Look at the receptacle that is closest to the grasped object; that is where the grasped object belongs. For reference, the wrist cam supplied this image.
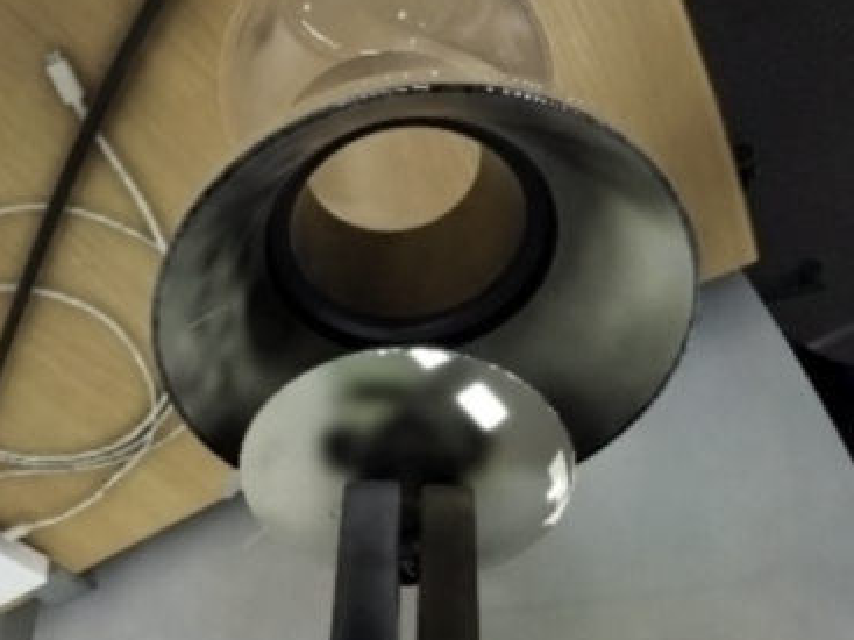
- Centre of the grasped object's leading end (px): (407, 454)
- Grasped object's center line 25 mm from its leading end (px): (407, 582)
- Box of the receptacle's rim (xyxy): [168, 94, 694, 504]
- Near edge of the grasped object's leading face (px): (387, 339)
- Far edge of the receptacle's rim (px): (456, 501)
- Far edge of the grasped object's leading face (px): (422, 542)
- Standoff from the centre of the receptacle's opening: 6 mm
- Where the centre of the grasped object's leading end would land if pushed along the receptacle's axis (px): (403, 427)
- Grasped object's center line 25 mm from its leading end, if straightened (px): (424, 592)

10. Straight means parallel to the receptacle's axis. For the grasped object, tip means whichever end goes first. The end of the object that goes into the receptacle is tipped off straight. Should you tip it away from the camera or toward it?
toward

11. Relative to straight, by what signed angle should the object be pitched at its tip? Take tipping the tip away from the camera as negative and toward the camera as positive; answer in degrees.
+7°

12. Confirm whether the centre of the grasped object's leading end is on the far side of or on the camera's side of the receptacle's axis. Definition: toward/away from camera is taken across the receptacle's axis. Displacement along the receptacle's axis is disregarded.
Far side

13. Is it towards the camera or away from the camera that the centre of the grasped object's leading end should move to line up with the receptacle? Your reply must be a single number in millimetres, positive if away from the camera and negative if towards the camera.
-16

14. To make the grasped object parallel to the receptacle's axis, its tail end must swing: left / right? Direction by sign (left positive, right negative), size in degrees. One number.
-5

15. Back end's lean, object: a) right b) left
b
